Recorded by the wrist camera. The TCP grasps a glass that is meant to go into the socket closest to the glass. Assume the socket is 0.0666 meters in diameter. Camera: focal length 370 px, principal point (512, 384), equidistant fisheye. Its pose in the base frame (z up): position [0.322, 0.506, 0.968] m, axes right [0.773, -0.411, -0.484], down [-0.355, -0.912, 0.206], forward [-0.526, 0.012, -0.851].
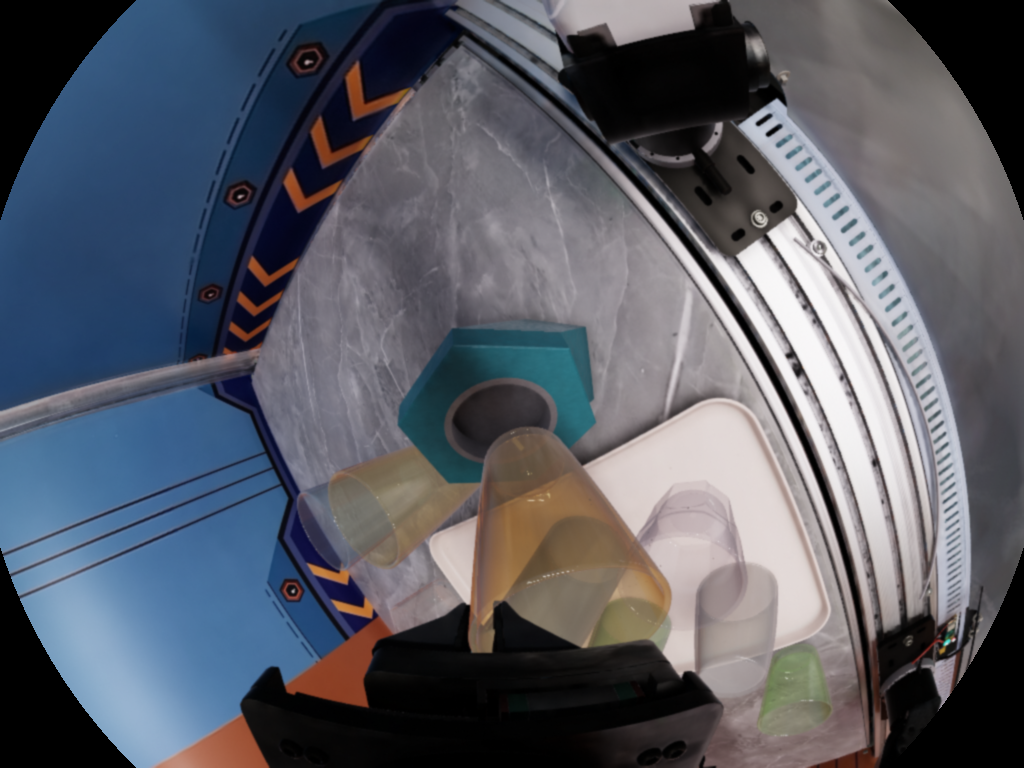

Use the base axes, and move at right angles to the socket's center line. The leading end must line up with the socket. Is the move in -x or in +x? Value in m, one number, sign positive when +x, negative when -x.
0.007

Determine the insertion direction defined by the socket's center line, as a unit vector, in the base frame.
[-0.35, 0.60, -0.72]

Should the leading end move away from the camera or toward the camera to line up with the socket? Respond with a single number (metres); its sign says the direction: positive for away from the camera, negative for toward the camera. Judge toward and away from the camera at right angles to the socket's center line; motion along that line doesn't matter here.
-0.032

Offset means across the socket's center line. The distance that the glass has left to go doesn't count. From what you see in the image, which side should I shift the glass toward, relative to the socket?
The left

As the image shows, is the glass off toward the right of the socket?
Yes

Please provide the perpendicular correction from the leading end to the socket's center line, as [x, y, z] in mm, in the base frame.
[6.8, 26.6, 19.1]

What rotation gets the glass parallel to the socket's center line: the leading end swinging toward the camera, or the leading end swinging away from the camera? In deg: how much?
Toward, 18.0 deg

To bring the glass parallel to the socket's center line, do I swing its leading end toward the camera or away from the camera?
Toward

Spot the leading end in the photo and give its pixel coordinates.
(526, 464)

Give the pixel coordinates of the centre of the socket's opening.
(501, 425)

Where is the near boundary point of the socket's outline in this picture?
(491, 386)

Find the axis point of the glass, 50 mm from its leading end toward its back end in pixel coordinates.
(538, 506)

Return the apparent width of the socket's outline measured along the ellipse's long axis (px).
100 px

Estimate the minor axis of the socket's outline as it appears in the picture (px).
74 px

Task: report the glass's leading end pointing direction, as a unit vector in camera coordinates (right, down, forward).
[-0.11, -0.30, 0.95]

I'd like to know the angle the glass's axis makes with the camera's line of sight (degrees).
31.4 deg

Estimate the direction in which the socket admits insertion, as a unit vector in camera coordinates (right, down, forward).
[-0.17, -0.58, 0.80]

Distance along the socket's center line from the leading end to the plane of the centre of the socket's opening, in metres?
0.011 m

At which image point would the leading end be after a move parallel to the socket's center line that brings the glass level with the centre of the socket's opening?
(523, 453)

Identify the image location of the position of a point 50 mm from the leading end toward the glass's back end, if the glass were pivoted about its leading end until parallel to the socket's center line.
(542, 523)
